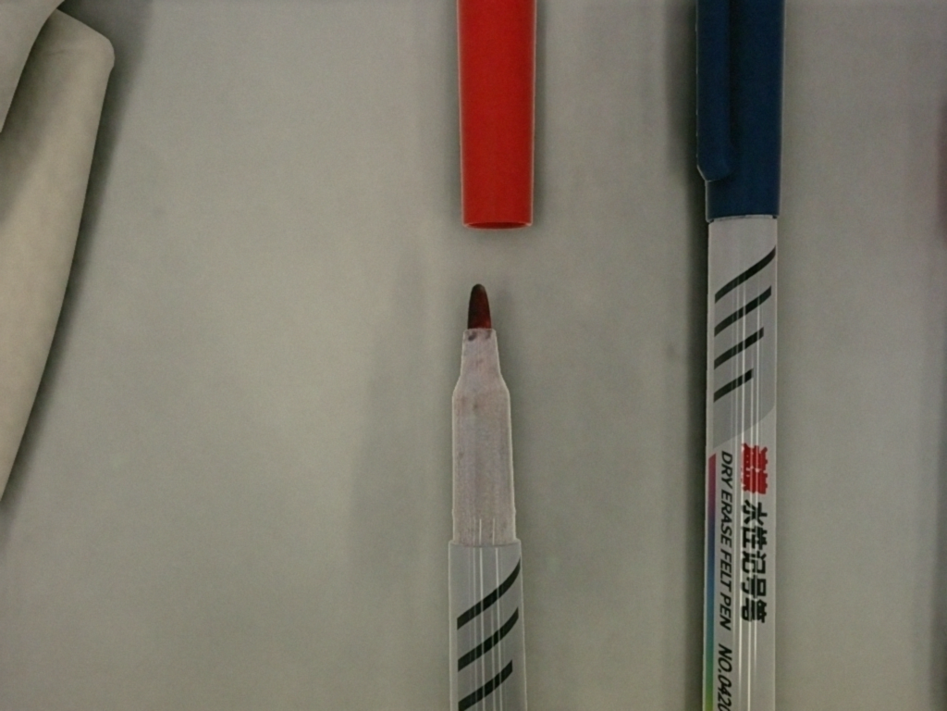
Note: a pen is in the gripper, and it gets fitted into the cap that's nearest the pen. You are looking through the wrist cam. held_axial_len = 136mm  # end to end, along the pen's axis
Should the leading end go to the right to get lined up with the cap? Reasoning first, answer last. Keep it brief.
Leading end at (478, 284), cap at (497, 225)
Gap along the axis ≈ 9.3 mm
Pushed straight in, it lands at (478, 219)
Its miss has a component of 19.3 px to the left
Scale that way ≈ 6.65 px/mm
Offset = 19.3 / 6.65 = 2.9 mm
Final answer: Yes
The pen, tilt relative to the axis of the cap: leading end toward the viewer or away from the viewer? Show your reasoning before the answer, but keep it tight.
Leading end at (478, 284)
50 mm back along its center line: (486, 644)
If it were straight, that would be at (480, 615)
The difference has a component of 37.1 px toward the viewer
At about 3.46 px/mm, that's 37.1 / 3.46 = 10.7 mm
Its tail end leans asin(10.7 / 50) = 12° that way, so its leading end points away from the viewer
Final answer: Away
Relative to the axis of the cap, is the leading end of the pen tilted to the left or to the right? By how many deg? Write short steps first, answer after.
Leading end at (478, 284)
50 mm back along its center line: (486, 644)
If it were straight, that would be at (480, 615)
The difference has a component of 7.2 px to the right
At about 6.96 px/mm, that's 7.2 / 6.96 = 1.0 mm
Its tail end leans asin(1.0 / 50) = 1° that way, so its leading end points to the left
Final answer: Left, 1°
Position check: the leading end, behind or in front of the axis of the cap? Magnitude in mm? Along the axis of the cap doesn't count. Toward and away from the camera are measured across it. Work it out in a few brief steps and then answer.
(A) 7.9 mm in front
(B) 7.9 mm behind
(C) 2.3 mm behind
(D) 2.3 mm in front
Leading end at (478, 284), cap at (497, 225)
Gap along the axis ≈ 9.3 mm
Pushed straight in, it lands at (478, 219)
Its miss has a component of 6.1 px toward the viewer
Scale that way ≈ 0.77 px/mm
Offset = 6.1 / 0.77 = 7.9 mm
Final answer: A
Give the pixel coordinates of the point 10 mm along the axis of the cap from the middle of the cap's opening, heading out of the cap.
(497, 289)
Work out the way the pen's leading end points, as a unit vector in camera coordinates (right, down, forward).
[-0.02, -0.99, 0.13]
